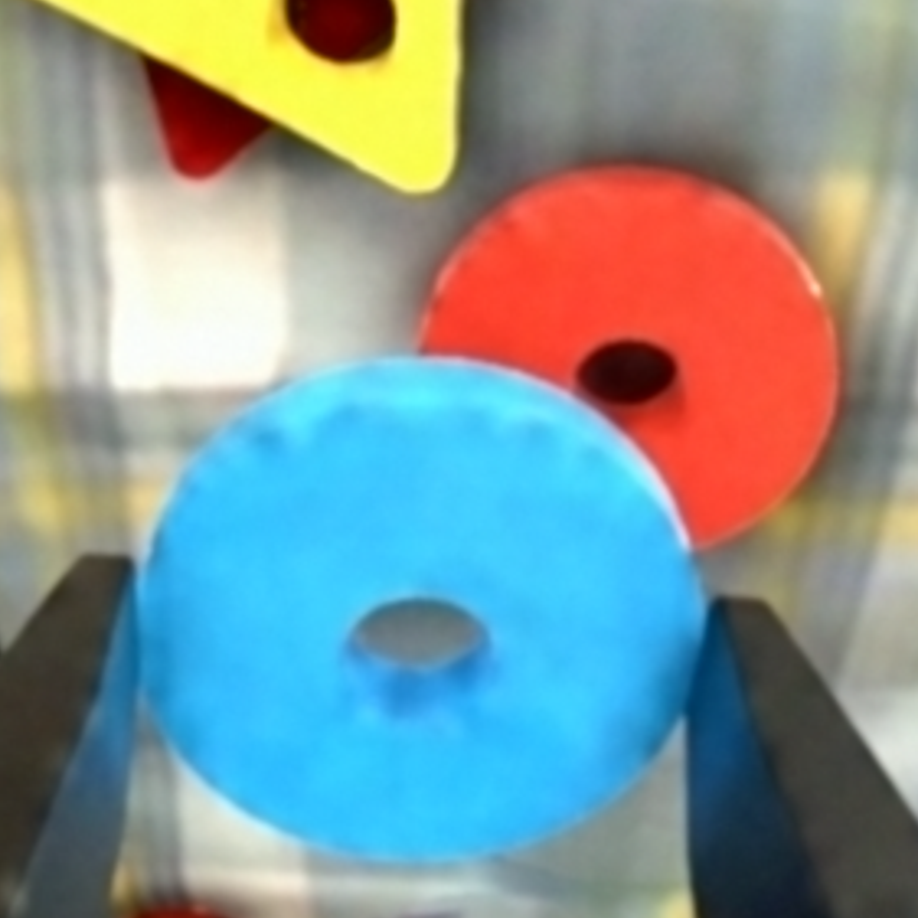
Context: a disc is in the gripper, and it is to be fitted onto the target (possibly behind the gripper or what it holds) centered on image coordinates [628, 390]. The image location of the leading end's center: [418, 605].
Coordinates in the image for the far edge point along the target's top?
[614, 562]
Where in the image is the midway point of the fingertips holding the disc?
[405, 613]
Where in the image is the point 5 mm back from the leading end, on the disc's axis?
[418, 642]
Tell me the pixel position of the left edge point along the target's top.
[414, 382]
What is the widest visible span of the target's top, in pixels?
422 px
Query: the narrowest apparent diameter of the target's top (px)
368 px
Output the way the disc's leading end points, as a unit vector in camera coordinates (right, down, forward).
[-0.05, -0.61, 0.79]
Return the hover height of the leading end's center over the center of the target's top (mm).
37.2 mm
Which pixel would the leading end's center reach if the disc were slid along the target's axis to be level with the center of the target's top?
[451, 386]
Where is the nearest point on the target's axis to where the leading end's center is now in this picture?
[645, 611]
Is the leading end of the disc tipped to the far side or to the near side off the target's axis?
far side
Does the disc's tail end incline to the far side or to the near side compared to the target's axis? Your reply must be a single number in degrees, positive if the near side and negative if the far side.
3.1
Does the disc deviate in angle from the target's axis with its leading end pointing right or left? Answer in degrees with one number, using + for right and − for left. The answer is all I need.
-5.6
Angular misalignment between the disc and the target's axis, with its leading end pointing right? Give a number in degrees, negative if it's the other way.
-5.6
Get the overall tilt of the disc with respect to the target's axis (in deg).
6.4 degrees
